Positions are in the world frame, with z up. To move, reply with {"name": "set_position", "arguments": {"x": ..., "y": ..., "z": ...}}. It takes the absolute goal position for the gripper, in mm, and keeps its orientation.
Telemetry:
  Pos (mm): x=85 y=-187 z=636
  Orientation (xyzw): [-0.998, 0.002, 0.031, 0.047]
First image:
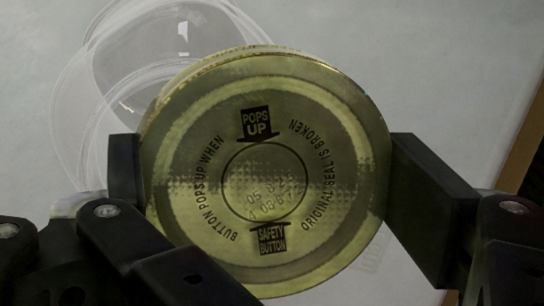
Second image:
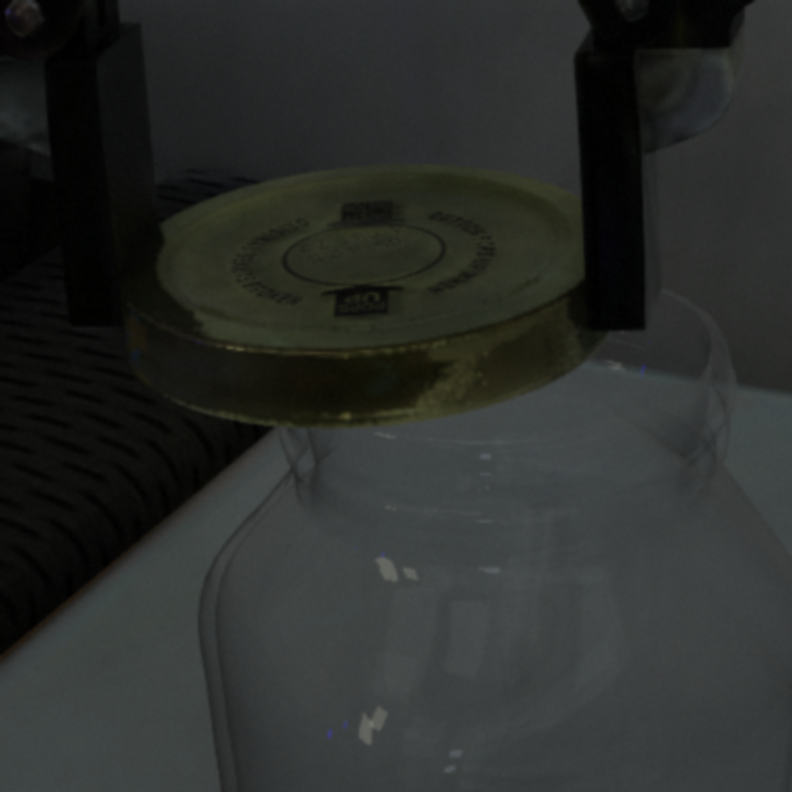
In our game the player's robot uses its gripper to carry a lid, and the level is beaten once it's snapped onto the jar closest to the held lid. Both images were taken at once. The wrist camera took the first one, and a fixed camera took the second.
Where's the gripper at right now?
x=85 y=-187 z=636
